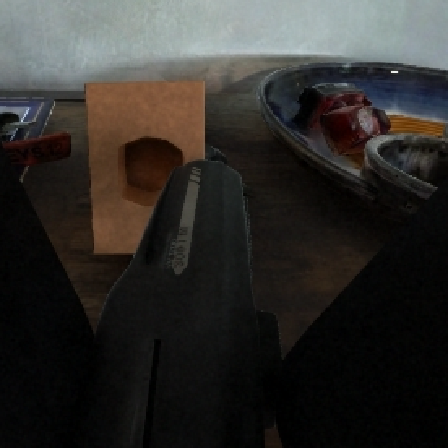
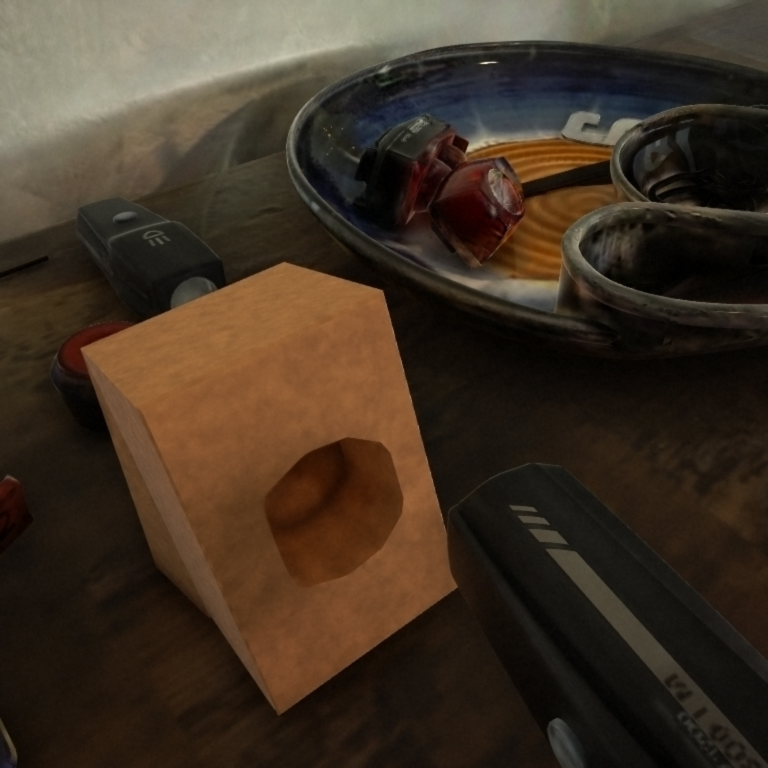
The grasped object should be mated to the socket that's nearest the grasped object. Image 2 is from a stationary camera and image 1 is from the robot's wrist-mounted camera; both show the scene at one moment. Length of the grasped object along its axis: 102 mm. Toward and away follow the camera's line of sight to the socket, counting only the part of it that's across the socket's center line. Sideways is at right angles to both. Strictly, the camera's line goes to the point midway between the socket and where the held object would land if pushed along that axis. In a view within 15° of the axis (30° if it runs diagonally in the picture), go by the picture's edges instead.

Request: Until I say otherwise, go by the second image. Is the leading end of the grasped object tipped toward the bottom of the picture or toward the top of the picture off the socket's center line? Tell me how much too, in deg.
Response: 17° up
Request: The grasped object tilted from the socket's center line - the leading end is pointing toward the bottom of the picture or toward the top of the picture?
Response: Up
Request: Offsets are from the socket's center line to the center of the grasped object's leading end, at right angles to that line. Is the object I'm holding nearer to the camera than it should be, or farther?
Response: It's farther than it should be.
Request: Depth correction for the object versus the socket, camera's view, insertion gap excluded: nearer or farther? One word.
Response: nearer
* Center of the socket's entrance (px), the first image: (149, 172)
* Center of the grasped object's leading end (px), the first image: (204, 189)
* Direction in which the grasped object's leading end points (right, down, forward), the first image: [0.16, -0.46, 0.87]
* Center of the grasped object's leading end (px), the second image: (497, 515)
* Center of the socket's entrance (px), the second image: (335, 512)
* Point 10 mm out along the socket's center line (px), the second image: (361, 533)
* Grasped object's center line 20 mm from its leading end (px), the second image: (564, 597)
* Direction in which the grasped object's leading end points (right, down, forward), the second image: [-0.46, -0.57, 0.68]
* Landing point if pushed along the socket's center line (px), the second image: (420, 468)
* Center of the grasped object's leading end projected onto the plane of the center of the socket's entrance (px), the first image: (198, 175)
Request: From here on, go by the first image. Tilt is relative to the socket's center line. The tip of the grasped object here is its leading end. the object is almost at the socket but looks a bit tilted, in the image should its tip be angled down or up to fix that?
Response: its tip should be angled down.
